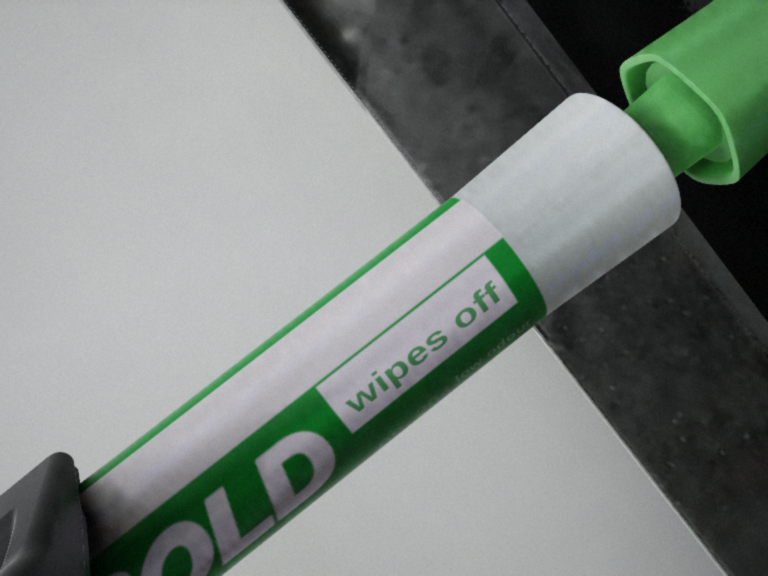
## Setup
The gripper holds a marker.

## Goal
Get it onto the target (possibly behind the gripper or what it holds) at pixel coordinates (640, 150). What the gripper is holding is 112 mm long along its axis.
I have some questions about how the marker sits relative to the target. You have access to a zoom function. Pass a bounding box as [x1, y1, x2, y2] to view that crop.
[330, 60, 700, 430]
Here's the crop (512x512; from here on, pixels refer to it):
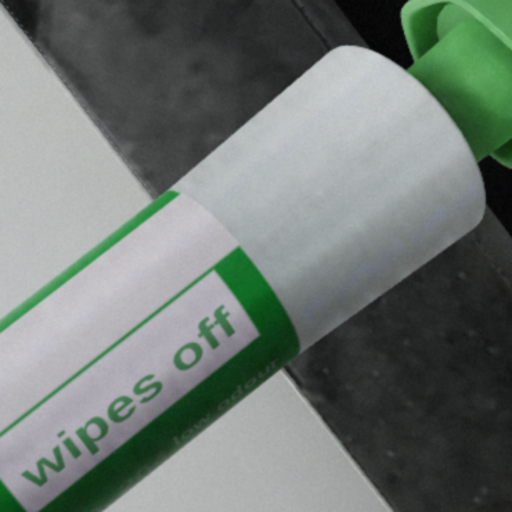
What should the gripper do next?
Swing the marker's tail end 5 deg to the far side, pivoting on its leading end. Then push it straight on.
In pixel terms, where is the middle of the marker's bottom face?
[401, 139]
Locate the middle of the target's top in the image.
[430, 125]
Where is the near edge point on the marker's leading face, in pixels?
[444, 105]
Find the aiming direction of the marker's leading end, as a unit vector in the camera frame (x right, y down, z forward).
[0.79, -0.61, 0.09]
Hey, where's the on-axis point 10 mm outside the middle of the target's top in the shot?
[336, 199]
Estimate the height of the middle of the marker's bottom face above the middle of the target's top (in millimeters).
2
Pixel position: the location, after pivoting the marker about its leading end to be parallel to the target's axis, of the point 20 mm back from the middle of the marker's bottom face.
[214, 286]
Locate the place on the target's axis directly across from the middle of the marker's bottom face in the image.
[407, 143]
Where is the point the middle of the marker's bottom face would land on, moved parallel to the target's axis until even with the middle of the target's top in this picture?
[423, 121]
